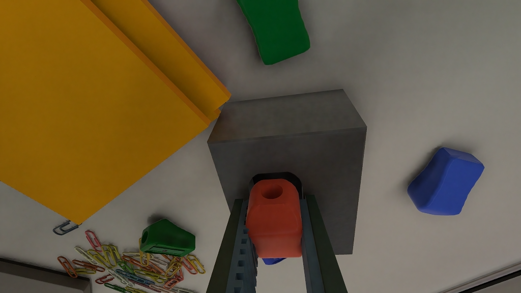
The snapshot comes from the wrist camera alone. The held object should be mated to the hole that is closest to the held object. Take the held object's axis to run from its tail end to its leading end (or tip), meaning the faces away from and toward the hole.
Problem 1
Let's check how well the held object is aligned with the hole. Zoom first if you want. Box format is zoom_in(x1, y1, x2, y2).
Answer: zoom_in(210, 130, 350, 270)
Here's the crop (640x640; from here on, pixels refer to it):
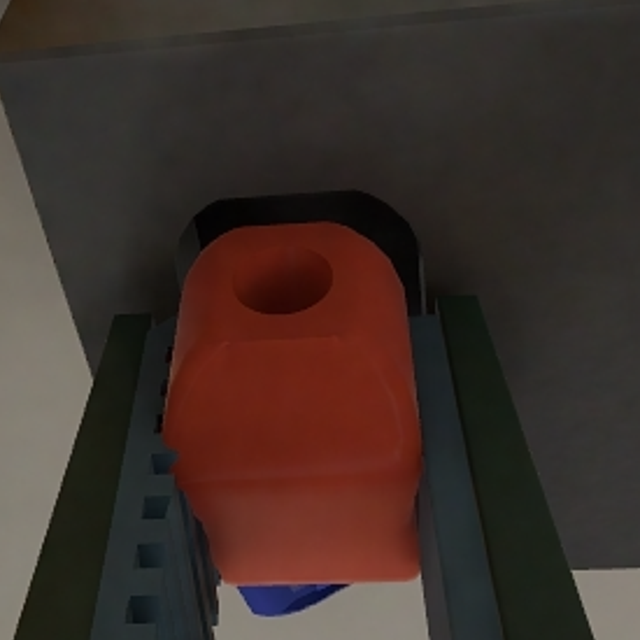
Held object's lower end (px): [302, 371]
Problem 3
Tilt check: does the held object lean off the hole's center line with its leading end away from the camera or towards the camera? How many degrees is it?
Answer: 3° away
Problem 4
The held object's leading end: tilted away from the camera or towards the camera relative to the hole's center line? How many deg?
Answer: 3° away
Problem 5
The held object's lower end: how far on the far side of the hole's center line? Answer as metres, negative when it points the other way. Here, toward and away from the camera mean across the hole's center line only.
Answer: 0.0005
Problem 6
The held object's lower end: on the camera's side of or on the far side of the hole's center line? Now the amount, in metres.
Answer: 0.0005 m to the far side
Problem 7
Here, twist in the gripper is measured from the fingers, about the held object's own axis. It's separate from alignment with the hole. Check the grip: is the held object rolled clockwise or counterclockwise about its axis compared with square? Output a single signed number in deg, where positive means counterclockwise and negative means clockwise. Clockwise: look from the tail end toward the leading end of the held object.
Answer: 1
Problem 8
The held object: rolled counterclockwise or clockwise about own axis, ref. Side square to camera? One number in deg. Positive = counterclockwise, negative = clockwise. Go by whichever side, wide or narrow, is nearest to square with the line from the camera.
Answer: 5
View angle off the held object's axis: 46°
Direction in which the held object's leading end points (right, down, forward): [0.06, -0.51, 0.86]
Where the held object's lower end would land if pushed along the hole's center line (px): [303, 348]
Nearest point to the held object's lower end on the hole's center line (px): [310, 368]
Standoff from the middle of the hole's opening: 0.0028 m
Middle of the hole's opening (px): [310, 344]
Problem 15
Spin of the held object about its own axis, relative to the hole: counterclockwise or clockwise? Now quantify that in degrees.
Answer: 1° clockwise
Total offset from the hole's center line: 0.0008 m
